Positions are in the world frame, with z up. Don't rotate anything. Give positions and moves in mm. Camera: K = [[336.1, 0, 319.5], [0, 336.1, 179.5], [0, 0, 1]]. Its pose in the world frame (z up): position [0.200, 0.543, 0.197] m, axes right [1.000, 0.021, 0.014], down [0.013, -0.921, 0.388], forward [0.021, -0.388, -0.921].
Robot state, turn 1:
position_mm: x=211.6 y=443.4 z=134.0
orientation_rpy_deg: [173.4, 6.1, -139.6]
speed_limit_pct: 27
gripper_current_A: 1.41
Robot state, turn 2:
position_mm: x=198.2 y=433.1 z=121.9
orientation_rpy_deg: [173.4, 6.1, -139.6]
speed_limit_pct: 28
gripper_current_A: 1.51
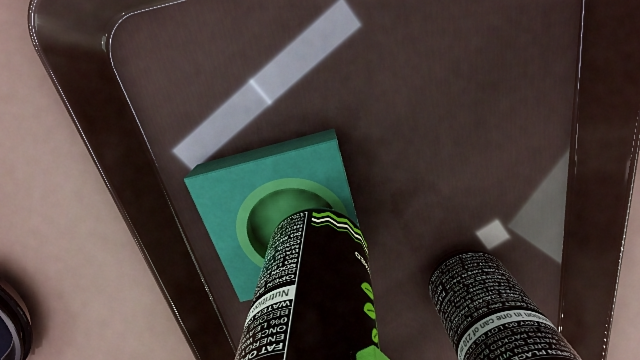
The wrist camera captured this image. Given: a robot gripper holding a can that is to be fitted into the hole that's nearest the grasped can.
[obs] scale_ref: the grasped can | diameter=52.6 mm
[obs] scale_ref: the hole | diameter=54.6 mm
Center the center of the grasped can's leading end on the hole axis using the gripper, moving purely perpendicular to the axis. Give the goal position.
x=183.2 y=433.5 z=121.9
